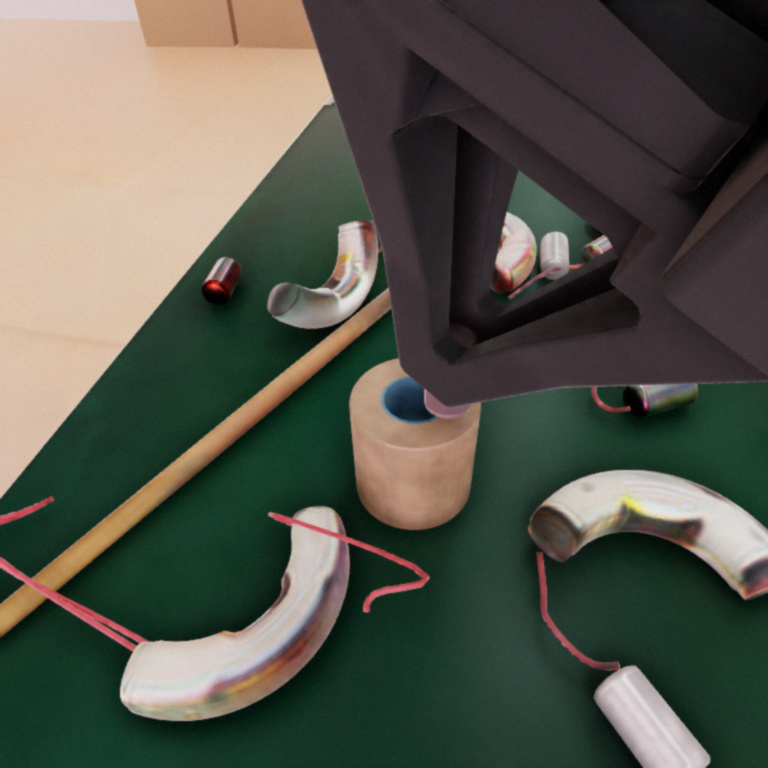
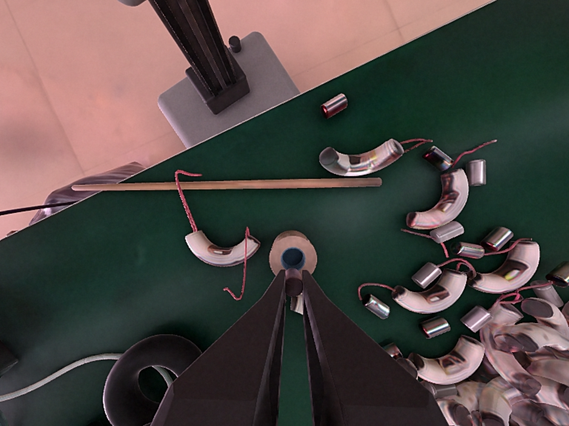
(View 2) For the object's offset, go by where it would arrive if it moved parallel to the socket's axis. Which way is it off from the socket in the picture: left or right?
Left
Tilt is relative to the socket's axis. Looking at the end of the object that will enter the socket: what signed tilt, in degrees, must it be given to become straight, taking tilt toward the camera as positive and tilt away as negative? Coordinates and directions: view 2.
1.5°
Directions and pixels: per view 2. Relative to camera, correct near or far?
Near
